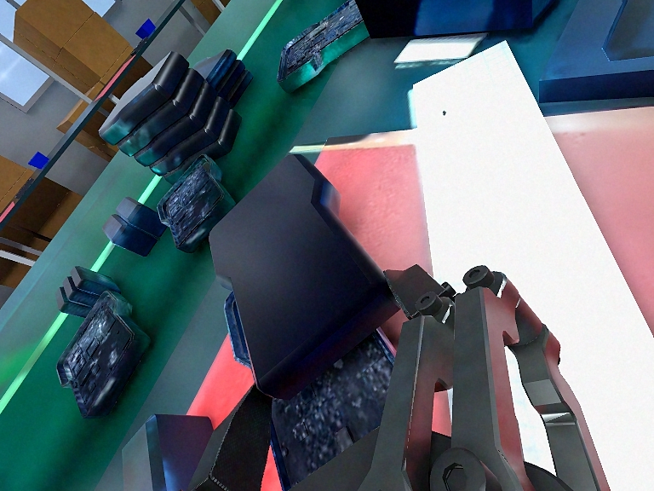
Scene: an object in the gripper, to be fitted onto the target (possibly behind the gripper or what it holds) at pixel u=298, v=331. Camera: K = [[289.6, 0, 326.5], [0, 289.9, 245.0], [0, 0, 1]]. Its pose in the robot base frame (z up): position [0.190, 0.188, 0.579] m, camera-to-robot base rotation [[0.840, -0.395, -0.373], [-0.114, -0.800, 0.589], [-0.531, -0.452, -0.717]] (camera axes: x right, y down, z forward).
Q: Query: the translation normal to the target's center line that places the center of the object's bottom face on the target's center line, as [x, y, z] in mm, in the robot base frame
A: [-10.8, -40.5, 0.0]

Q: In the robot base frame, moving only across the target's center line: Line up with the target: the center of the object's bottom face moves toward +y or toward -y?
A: -y

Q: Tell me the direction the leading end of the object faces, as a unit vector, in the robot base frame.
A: [0.01, -0.02, -1.00]

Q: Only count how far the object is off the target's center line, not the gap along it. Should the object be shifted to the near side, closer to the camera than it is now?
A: Yes

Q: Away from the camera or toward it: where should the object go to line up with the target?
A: Toward it

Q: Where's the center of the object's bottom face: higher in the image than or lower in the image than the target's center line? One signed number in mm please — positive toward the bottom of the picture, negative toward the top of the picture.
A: -37.6

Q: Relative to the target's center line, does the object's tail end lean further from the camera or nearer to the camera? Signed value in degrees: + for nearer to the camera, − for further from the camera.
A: -1

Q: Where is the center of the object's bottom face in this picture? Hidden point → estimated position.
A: (296, 261)

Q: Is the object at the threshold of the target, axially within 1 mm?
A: No

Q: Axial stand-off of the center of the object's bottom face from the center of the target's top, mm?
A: 12.7 mm

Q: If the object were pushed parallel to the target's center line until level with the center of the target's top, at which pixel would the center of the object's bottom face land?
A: (307, 269)
